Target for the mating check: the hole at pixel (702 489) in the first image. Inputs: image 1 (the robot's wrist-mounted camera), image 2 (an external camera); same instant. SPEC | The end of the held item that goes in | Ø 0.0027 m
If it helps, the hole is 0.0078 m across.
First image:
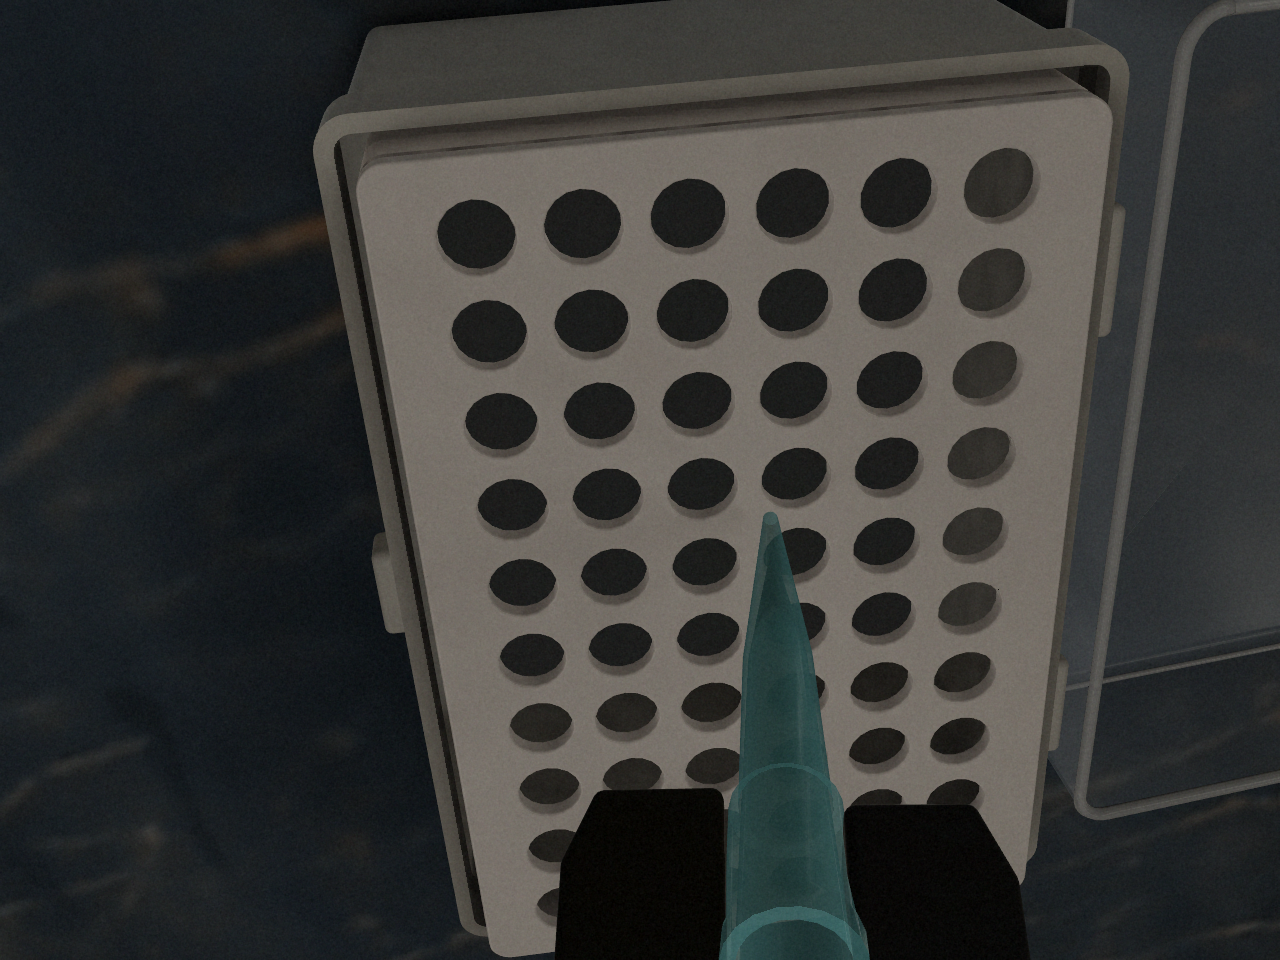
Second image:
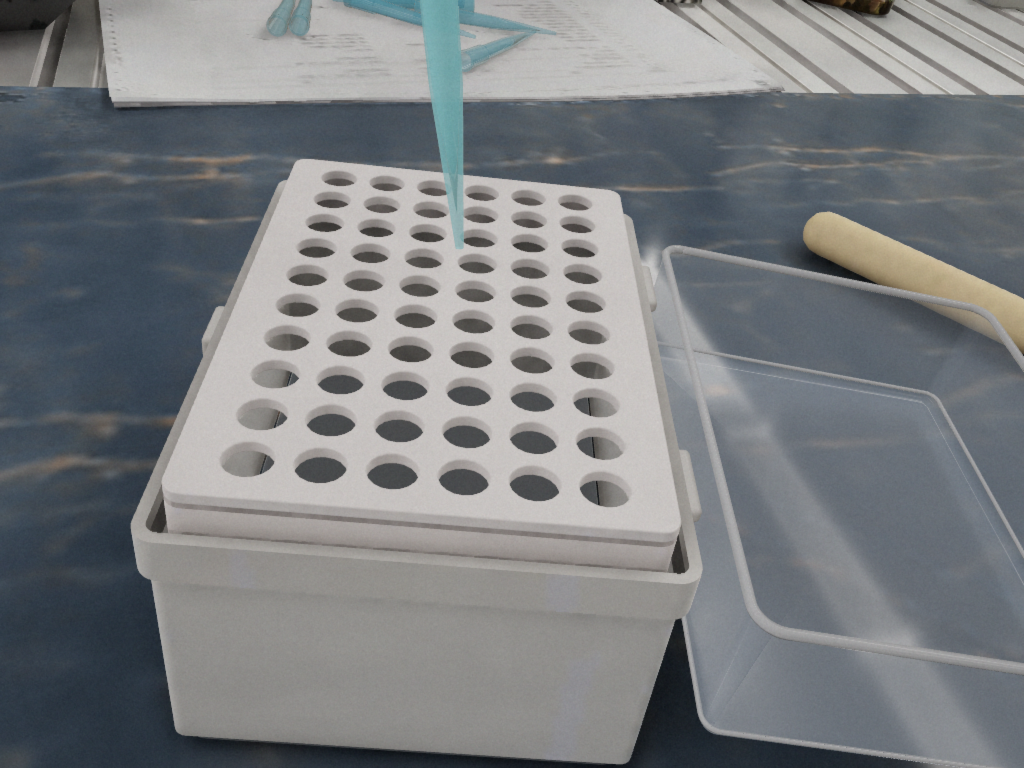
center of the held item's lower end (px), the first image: (770, 518)
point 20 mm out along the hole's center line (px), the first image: (732, 592)
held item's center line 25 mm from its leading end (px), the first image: (776, 626)
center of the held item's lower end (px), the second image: (459, 248)
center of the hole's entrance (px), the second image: (424, 257)
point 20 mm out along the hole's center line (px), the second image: (430, 164)
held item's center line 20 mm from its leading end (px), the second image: (451, 145)
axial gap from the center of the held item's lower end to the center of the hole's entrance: 4.1 mm
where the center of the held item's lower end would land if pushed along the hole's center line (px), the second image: (457, 266)
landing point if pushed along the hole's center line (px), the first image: (763, 498)

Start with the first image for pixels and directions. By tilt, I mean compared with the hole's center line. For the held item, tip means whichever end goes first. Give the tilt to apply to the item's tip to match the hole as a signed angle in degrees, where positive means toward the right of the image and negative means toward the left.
-7°

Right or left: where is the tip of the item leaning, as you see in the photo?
right

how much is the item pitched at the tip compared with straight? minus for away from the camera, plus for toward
-11°

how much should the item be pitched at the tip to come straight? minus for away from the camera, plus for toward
+11°

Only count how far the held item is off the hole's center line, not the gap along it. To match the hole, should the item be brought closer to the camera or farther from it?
Closer

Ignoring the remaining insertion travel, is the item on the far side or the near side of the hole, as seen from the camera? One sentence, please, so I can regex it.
It is on the far side.

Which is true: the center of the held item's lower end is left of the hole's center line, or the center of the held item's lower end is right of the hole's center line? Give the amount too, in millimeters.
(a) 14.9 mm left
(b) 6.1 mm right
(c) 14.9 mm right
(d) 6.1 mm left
b

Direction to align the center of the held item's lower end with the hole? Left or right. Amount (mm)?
6.1 mm left

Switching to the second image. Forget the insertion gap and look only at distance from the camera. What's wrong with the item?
Too close to the camera.

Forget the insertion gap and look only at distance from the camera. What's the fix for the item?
Move it away from the camera.
